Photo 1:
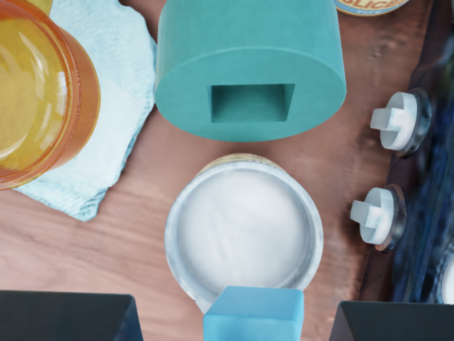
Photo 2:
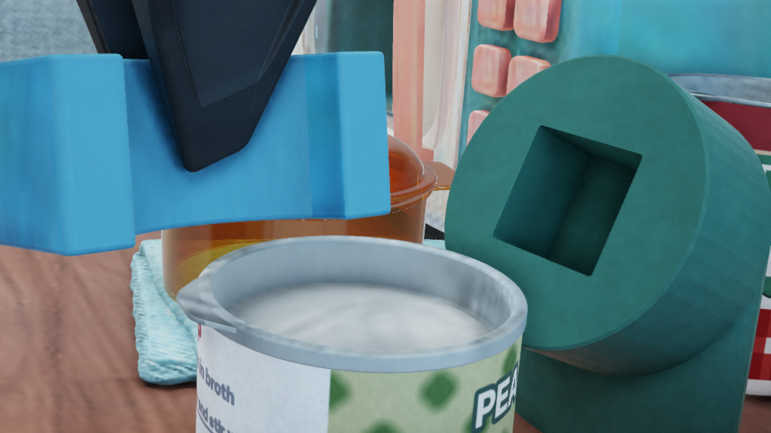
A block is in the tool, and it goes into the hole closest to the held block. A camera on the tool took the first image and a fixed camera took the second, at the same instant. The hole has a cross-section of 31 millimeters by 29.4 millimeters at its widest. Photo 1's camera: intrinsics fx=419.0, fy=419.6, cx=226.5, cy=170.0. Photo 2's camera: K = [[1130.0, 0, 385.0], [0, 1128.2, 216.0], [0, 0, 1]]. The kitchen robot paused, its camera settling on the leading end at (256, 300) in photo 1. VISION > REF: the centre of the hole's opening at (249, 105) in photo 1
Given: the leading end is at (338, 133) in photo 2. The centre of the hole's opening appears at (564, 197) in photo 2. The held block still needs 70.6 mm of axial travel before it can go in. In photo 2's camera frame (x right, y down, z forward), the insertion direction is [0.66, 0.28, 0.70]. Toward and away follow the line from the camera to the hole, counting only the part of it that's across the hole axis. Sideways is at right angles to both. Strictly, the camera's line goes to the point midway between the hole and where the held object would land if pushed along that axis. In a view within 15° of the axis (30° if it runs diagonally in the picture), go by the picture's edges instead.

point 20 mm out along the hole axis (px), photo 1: (251, 153)
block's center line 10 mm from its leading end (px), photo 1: (257, 328)
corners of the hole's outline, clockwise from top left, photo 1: (206, 85), (295, 83), (286, 121), (211, 123)
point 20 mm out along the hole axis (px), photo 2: (514, 170)
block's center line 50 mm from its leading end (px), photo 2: (91, 150)
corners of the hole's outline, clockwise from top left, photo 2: (539, 124), (643, 155), (590, 277), (491, 236)
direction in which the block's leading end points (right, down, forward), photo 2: [0.76, -0.10, 0.65]
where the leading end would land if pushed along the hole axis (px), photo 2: (548, 236)
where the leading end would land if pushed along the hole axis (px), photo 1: (249, 116)

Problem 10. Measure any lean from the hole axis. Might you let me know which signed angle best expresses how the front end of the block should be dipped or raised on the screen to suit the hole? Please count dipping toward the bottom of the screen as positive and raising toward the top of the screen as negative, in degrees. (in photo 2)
+23°

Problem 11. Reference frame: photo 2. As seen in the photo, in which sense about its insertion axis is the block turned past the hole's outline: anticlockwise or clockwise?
anticlockwise

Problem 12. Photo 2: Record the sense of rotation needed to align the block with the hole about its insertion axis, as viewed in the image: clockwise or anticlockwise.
clockwise

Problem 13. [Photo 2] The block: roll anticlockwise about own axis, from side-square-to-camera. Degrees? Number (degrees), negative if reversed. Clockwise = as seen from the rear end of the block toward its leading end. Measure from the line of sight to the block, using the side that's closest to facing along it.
-2

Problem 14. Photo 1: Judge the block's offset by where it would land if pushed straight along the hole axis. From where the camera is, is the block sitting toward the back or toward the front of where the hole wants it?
back
